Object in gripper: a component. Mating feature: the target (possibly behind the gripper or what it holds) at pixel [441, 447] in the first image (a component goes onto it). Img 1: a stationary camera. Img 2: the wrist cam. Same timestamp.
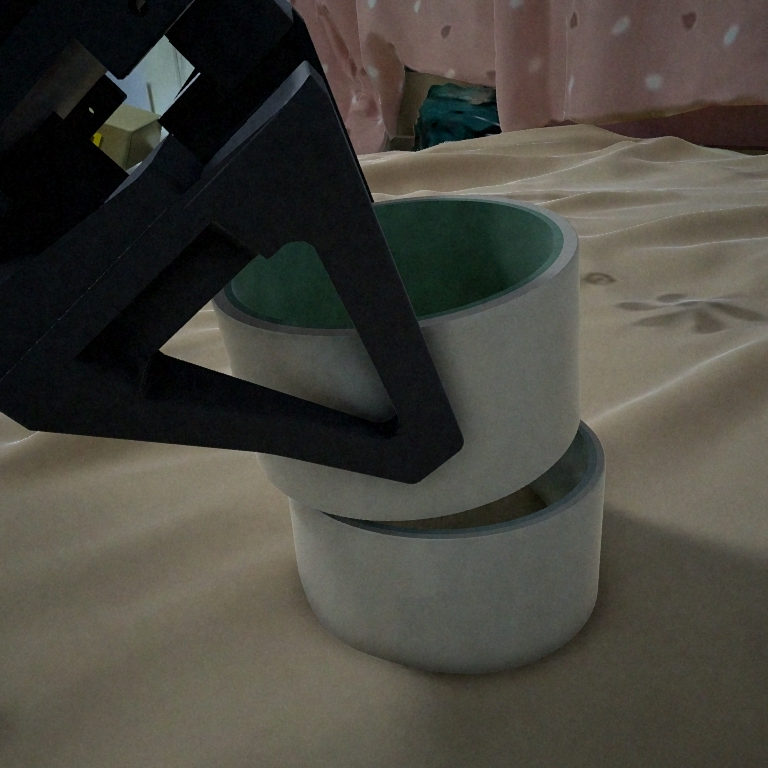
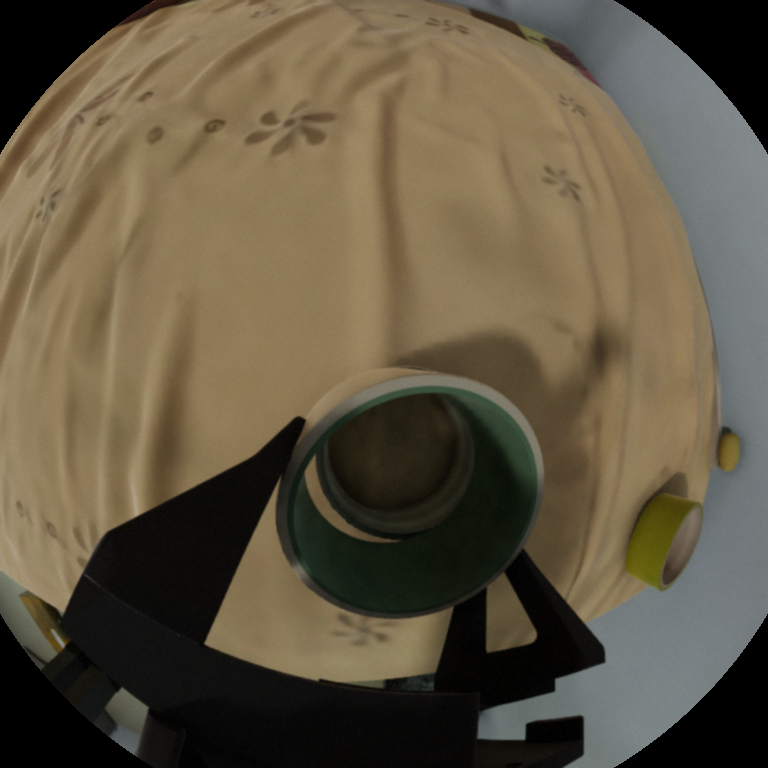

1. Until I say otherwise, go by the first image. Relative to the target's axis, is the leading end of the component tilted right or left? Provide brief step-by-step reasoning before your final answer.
Leading end at (414, 412)
10 mm back along its center line: (409, 381)
If it were straight, that would be at (412, 378)
The difference has a component of 3.0 px left
At about 3.8 px/mm, that's 3.0 / 3.8 = 0.8 mm
Its tail end leans asin(0.8 / 10) = 5° that way, so its leading end points right
So: right

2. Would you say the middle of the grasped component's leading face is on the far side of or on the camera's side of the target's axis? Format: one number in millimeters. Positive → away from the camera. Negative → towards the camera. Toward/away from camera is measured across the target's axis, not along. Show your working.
The first image: leading end at (414, 412), target at (441, 447)
The second image: leading end at (394, 468), target at (407, 457)
Let g be the gap along the axis, d the offset away from the first image's camera, and s the offset to the right in the first image
s ≈ -7.1 mm
In the first image it looks 9.4 mm out along the axis: 0.88 g + 0.47 d + 0.01 s = 9.4
In the second image it looks -1.0 mm out along the axis: 0.26 g - 0.96 d - 0.08 s = -1.0
Solving: g = 8.6 mm, d = 4.0 mm
So: 4.0

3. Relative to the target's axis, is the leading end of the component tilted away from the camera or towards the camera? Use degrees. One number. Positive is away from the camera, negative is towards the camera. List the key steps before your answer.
If it were straight, the component would be seen about 65° from end-on
It's seen about 57° from end-on
Its tail end leans 65 - 57 = 8° towards the camera, so its leading end points away from the camera
So: 8
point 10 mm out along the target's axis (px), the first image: (440, 413)
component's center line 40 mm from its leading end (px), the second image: (420, 511)
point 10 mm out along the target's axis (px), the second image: (411, 461)
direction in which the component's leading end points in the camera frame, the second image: [-0.17, -0.08, 0.98]
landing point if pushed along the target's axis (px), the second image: (391, 464)
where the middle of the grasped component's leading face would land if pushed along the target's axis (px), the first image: (415, 441)
